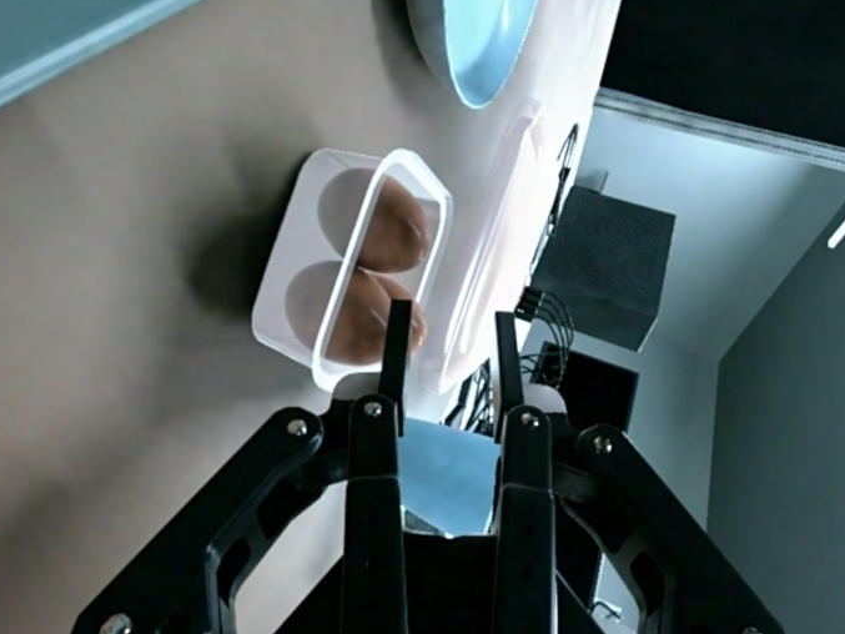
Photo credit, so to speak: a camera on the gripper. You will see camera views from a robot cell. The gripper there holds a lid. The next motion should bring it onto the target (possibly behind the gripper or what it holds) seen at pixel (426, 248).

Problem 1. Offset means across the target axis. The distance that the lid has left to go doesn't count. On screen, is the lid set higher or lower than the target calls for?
higher

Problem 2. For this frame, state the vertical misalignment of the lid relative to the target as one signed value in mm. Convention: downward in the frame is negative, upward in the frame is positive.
+6 mm

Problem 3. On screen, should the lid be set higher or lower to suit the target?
lower

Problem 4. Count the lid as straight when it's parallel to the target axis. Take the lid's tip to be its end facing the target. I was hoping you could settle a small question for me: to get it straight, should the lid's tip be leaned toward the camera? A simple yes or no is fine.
No

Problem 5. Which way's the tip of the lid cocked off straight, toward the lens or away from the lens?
Toward

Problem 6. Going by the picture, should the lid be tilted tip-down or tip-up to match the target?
tip-down

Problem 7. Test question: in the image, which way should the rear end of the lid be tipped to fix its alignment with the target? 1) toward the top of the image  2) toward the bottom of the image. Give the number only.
1

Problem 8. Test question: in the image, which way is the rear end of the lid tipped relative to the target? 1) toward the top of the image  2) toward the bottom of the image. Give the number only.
2

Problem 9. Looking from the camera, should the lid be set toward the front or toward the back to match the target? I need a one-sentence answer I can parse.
It should be set toward the back.

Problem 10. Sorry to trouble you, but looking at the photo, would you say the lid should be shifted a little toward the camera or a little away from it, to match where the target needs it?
away
